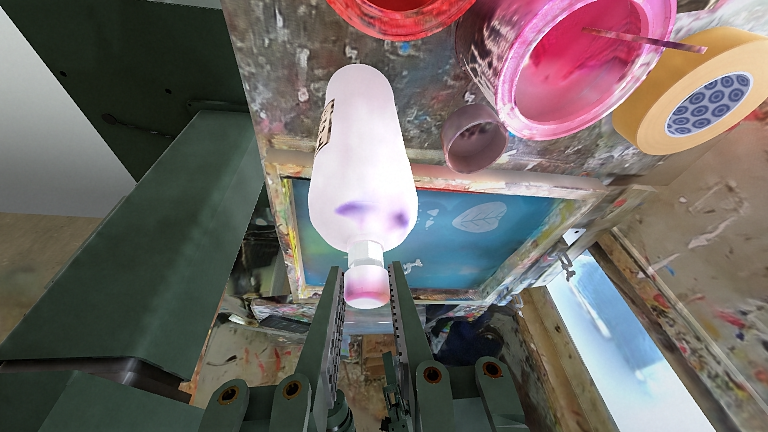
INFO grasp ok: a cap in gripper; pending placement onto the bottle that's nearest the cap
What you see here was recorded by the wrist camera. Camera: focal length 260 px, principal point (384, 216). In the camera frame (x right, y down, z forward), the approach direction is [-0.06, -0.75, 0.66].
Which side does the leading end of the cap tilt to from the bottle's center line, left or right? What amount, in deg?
Left, 1 degree
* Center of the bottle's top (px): (366, 267)
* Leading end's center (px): (366, 276)
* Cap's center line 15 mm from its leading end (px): (367, 299)
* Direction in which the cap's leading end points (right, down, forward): [-0.08, -0.74, 0.66]
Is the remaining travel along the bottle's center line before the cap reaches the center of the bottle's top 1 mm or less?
No
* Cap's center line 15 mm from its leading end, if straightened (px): (367, 299)
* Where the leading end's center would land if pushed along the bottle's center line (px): (366, 268)
